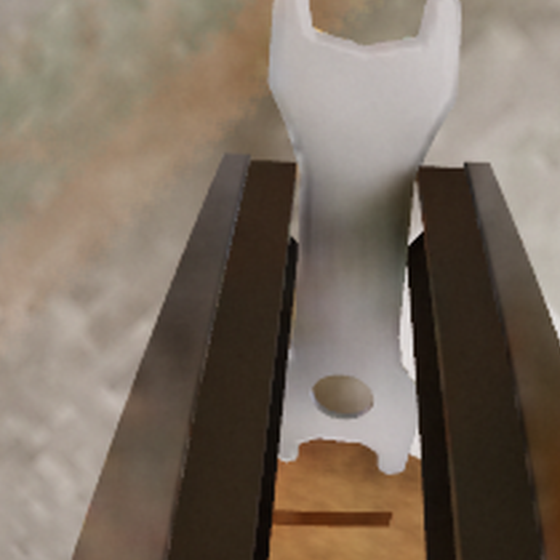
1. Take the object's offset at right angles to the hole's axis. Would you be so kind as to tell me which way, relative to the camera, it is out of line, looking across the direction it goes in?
Away from the camera
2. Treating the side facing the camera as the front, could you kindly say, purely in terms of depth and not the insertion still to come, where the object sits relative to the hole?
Behind it
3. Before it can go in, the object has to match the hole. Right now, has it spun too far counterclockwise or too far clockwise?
clockwise
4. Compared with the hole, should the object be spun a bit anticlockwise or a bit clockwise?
anticlockwise
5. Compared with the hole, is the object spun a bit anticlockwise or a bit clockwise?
clockwise
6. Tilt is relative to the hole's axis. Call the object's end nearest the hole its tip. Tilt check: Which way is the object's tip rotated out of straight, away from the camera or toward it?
The tip is rotated 8° toward the camera.
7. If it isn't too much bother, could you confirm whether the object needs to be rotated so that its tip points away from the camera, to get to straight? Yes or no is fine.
Yes
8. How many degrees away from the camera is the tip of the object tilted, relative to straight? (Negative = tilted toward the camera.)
-8°
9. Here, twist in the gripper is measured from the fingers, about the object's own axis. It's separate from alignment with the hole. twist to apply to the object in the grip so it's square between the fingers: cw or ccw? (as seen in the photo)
ccw
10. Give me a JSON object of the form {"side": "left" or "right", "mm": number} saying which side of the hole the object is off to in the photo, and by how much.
{"side": "right", "mm": 3}
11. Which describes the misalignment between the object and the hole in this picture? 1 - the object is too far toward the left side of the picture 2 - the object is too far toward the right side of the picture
2
